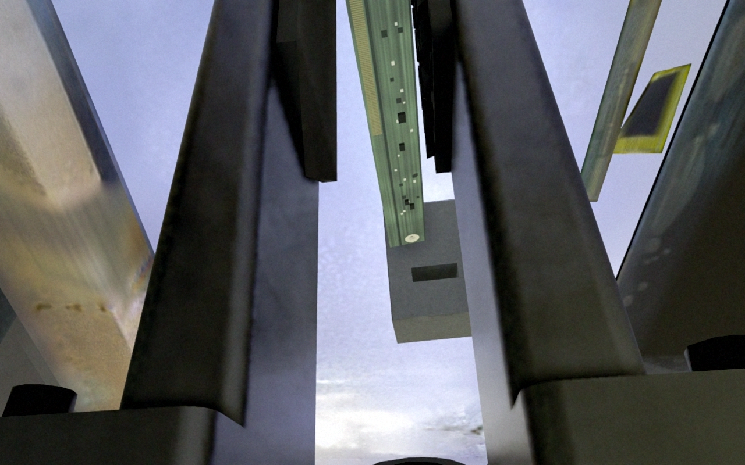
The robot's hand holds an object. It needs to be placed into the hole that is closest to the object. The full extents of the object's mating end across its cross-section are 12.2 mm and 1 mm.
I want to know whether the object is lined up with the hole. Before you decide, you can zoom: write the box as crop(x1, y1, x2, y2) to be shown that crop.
crop(310, 150, 480, 320)
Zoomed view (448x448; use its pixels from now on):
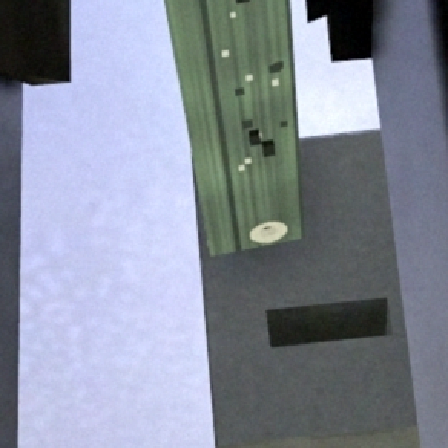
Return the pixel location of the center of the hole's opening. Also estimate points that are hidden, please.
(328, 322)
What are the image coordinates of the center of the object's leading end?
(257, 243)
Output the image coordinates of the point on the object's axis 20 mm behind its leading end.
(247, 161)
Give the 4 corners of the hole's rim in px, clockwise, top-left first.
(265, 309), (387, 297), (392, 335), (269, 347)
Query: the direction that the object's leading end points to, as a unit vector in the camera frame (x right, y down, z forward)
[0.11, 0.49, 0.86]
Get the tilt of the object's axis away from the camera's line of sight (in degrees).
28.6
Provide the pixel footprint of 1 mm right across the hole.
7.2
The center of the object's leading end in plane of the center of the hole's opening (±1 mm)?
no
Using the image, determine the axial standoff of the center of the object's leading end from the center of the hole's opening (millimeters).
24
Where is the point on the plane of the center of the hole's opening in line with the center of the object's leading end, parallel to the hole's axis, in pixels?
(267, 324)
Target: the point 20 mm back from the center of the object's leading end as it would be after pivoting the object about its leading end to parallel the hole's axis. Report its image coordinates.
(246, 160)
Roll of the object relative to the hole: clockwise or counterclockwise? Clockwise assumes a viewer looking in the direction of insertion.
counterclockwise
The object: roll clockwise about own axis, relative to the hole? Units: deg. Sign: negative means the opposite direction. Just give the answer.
-6.0
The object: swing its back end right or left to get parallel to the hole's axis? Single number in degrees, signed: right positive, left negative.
-0.3
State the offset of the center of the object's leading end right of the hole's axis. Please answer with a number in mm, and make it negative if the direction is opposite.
-8
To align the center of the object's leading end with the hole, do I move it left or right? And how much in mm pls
8 mm right
